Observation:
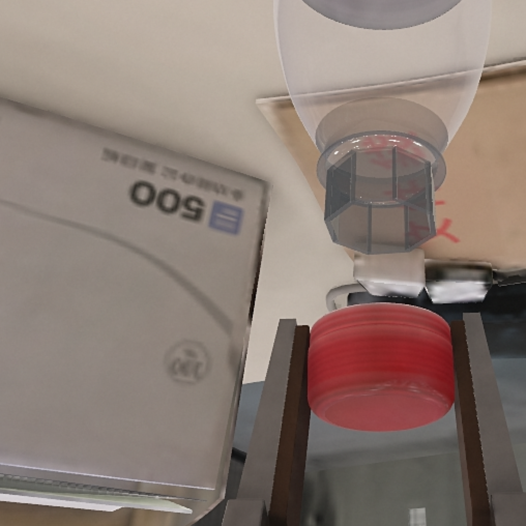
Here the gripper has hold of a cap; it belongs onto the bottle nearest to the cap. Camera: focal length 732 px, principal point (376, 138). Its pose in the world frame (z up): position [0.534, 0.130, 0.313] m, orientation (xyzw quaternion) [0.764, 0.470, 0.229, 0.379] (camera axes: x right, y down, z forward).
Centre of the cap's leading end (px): (380, 332)
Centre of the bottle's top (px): (381, 227)
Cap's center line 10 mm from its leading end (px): (381, 375)
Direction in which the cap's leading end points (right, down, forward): [-0.01, -0.79, 0.61]
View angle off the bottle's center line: 59°
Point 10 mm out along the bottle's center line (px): (380, 266)
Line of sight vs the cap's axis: 67°
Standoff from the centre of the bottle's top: 21 mm
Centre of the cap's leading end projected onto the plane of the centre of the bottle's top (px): (380, 249)
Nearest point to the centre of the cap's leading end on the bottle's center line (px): (380, 312)

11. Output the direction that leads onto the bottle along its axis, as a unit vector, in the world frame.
[0.00, 0.00, -1.00]

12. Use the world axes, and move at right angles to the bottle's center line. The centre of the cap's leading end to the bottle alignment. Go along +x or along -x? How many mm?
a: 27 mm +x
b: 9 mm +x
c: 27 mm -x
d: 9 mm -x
d

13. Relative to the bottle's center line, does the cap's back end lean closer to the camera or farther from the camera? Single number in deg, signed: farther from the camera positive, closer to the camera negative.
0

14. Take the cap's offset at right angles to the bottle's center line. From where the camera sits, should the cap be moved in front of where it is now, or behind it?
in front

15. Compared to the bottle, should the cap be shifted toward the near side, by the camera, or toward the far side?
Toward the near side, 10 mm.

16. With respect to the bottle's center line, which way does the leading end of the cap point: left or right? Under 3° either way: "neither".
neither

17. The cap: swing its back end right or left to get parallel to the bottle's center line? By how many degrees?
1° left

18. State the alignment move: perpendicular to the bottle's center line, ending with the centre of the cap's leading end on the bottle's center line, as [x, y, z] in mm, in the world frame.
[-9.3, 4.8, 0.0]

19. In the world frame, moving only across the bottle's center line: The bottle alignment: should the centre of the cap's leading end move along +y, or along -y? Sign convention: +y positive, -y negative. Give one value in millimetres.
5
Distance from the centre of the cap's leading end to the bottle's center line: 10 mm
